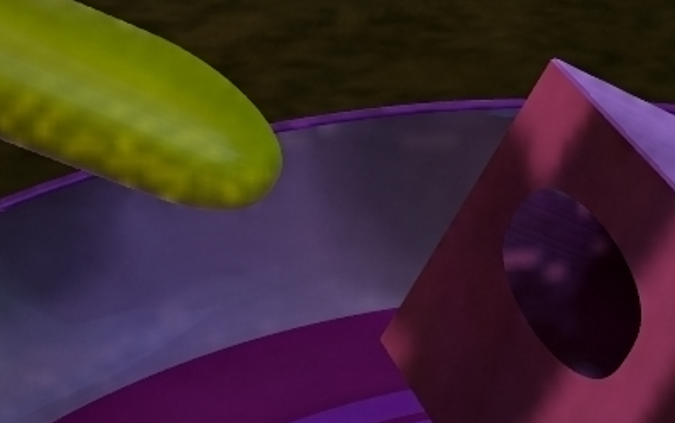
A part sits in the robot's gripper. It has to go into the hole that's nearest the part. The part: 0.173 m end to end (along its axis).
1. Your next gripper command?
Shift the part 7.4 mm nearer to the camera. Then guide it straight in.
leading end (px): (269, 157)
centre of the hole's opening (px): (568, 279)
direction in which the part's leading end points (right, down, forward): [0.70, 0.32, 0.64]
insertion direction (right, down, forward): [0.70, 0.32, 0.63]
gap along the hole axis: 26.8 mm
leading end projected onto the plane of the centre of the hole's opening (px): (526, 258)
